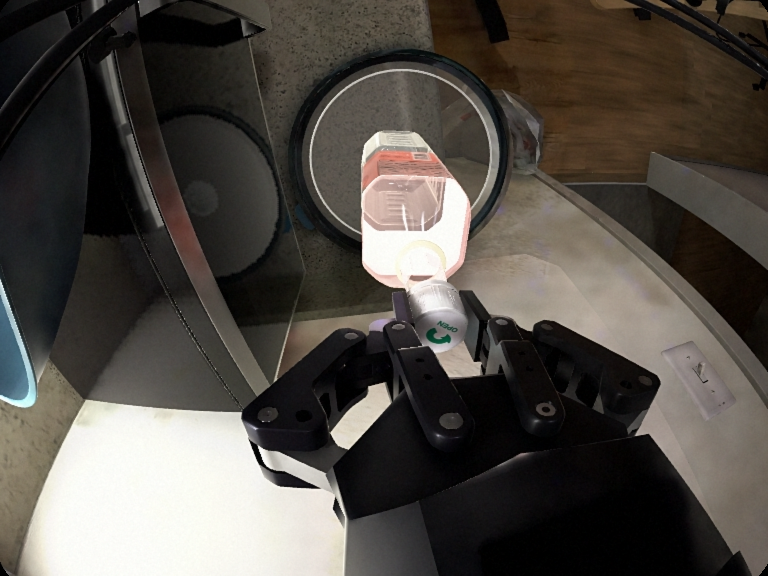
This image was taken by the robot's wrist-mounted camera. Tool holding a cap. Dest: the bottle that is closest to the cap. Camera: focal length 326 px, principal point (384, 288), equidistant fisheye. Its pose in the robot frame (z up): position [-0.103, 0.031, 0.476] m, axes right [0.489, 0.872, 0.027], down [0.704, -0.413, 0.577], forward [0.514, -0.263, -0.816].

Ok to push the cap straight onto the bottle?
No. Shift the cap 0.0040 m towards the camera. Then slide it straight on.

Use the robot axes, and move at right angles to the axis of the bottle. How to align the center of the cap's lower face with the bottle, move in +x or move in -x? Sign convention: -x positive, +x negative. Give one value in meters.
0.0039

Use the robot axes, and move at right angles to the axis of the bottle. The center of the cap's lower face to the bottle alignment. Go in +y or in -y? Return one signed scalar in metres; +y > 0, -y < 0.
0.0008

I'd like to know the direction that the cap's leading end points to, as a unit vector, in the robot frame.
[0.00, -0.01, -1.00]

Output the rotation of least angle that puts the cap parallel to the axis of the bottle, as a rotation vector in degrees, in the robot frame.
[1, 0, 0]

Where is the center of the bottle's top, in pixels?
(426, 284)

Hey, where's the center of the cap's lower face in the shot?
(430, 303)

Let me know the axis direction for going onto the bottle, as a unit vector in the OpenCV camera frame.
[-0.03, -0.58, 0.82]

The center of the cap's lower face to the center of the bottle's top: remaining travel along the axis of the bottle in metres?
0.0123 m

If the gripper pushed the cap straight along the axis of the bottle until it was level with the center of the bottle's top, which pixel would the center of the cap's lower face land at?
(427, 289)
